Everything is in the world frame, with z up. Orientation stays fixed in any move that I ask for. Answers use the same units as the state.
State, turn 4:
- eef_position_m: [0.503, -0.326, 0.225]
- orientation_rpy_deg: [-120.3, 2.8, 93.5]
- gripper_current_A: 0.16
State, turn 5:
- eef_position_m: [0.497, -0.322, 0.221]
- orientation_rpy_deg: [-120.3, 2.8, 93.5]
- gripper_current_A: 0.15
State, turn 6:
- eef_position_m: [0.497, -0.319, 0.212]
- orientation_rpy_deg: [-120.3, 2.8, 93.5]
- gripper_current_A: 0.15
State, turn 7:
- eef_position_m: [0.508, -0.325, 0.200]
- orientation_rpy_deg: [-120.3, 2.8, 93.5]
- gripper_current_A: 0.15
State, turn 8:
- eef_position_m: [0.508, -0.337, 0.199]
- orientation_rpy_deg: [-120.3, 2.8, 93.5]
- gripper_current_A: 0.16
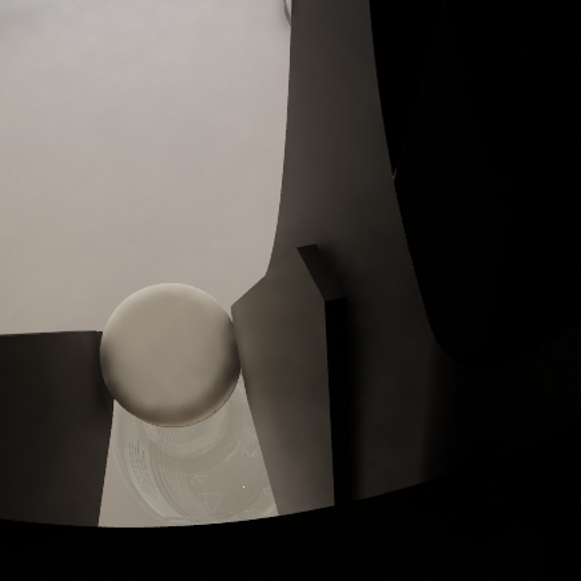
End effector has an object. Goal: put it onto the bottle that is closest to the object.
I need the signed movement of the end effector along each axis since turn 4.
[0.005, -0.011, -0.026]
